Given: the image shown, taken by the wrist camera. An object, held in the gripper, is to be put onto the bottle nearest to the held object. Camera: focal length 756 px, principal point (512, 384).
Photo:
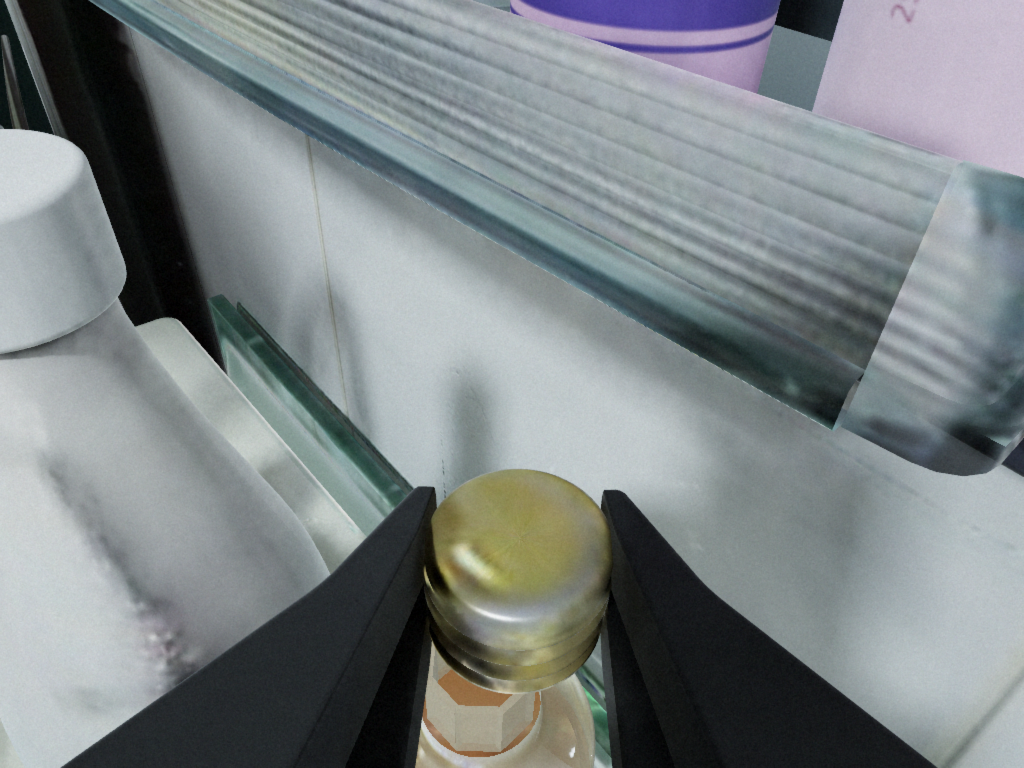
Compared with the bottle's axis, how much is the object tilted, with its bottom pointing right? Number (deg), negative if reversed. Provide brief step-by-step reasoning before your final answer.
Bottom at (514, 606)
10 mm back along its center line: (516, 570)
If it were straight, that would be at (517, 566)
The difference has a component of 0.8 px left
At about 7.15 px/mm, that's 0.8 / 7.15 = 0.1 mm
Its rear end leans asin(0.1 / 10) = 1° that way, so its bottom points right
So: +1

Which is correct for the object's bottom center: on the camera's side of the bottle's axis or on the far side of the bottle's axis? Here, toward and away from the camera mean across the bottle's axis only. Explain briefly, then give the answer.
Bottom at (514, 606), bottle at (481, 659)
Gap along the axis ≈ 26.7 mm
Pushed straight on, it lands at (509, 695)
Its miss has a component of 34.2 px towards the camera
Scale that way ≈ 5.4 px/mm
Offset = 34.2 / 5.4 = 6.3 mm
So: camera's side

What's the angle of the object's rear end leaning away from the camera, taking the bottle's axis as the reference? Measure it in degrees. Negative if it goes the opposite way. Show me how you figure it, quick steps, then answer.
Bottom at (514, 606)
10 mm back along its center line: (516, 570)
If it were straight, that would be at (517, 566)
The difference has a component of 4.1 px towards the camera
At about 5.97 px/mm, that's 4.1 / 5.97 = 0.7 mm
Its rear end leans asin(0.7 / 10) = 4° that way, so its bottom points away from the camera
So: -4

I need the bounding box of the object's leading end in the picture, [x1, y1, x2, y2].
[426, 533, 602, 693]

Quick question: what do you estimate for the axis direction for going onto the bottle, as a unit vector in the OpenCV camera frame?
[-0.03, 0.76, 0.65]

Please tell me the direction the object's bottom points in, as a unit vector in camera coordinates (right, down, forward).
[-0.02, 0.71, 0.70]

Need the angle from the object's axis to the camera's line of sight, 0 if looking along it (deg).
29

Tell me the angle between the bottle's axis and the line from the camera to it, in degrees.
29
